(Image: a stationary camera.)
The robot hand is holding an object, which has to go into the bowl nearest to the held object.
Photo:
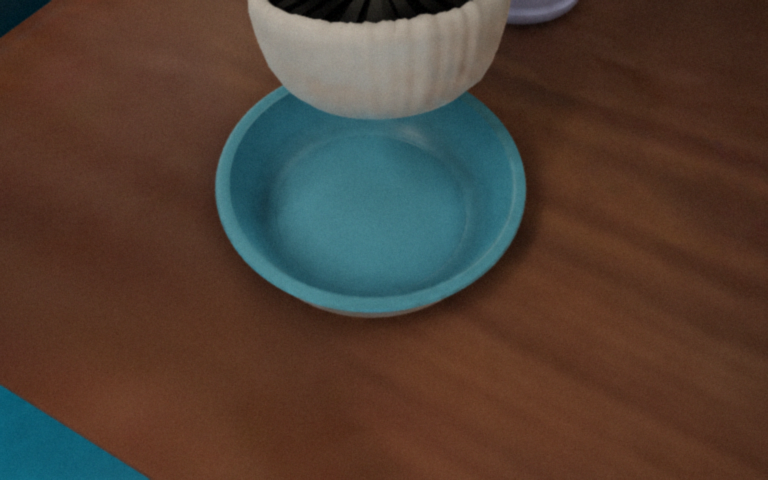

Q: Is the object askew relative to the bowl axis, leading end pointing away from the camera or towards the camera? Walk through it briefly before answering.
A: If it were straight, the object would be seen about 48° from end-on
It's seen about 64° from end-on
Its back end leans 64 - 48 = 16° away from the camera, so its leading end points towards the camera
Answer: towards

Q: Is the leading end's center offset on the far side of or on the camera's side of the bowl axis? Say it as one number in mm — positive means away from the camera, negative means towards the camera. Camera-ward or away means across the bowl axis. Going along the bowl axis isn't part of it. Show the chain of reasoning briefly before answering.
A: Leading end at (383, 77), bowl at (371, 168)
Gap along the axis ≈ 26.2 mm
Pushed straight in, it lands at (381, 163)
Its miss has a component of 5.1 px away from the camera
Scale that way ≈ 3.3 px/mm
Offset = 5.1 / 3.3 = 1.5 mm
Answer: 1.5

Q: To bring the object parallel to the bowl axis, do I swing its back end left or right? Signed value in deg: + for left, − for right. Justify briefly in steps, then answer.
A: Leading end at (383, 77)
10 mm back along its center line: (380, 27)
If it were straight, that would be at (385, 35)
The difference has a component of 4.3 px left
At about 5.47 px/mm, that's 4.3 / 5.47 = 0.8 mm
Its back end leans asin(0.8 / 10) = 5° that way, so its leading end points right
Answer: -5

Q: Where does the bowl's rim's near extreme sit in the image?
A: (368, 297)

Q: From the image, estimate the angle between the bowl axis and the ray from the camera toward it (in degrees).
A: 39 deg

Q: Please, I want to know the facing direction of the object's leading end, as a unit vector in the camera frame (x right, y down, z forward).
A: [0.05, 0.74, 0.68]
